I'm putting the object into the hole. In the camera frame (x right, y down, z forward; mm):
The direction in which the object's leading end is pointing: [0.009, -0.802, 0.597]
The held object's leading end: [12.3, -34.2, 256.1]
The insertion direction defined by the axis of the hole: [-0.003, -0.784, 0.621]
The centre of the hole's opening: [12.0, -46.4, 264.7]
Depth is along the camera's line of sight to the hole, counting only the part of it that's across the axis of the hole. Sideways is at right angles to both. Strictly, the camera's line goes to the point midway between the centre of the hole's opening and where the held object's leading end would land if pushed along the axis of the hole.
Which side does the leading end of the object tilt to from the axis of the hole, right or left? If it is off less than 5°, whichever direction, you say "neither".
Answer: neither

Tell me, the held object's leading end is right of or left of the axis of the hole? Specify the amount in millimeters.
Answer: 0.2 mm right

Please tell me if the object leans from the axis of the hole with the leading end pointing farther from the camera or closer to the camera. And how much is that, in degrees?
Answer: 2° closer

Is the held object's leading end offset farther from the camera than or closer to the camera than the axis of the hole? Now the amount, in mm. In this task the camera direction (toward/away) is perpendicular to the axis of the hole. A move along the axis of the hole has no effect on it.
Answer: 0.9 mm farther
